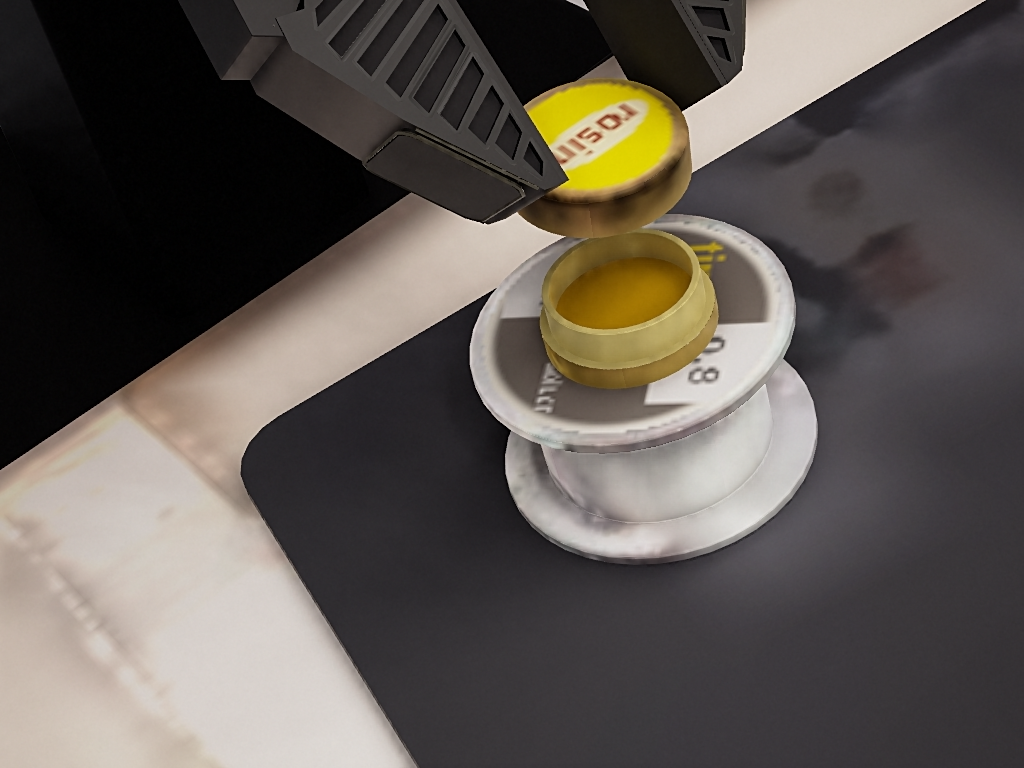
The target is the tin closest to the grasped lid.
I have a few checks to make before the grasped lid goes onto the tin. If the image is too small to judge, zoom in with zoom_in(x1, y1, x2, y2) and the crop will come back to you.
zoom_in(460, 40, 780, 360)
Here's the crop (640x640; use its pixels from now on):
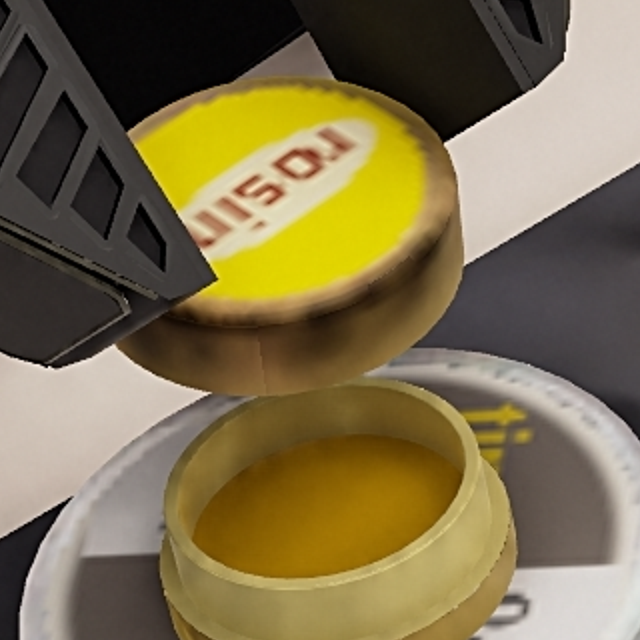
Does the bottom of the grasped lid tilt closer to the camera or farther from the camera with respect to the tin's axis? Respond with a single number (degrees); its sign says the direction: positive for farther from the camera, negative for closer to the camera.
5
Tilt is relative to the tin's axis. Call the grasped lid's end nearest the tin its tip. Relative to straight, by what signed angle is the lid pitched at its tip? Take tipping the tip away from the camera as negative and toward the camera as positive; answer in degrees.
-5°
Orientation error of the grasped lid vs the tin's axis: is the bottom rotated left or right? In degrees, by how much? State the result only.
left, 4 deg
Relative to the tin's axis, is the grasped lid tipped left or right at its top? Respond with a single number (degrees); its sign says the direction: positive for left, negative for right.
-4
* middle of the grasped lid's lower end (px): (276, 266)
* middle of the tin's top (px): (320, 478)
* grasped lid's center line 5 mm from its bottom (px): (269, 219)
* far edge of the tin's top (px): (297, 380)
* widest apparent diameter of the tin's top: 321 px
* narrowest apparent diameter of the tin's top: 204 px
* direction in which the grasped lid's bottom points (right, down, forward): [0.13, 0.68, 0.73]
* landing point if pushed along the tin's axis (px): (325, 473)
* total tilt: 6 deg
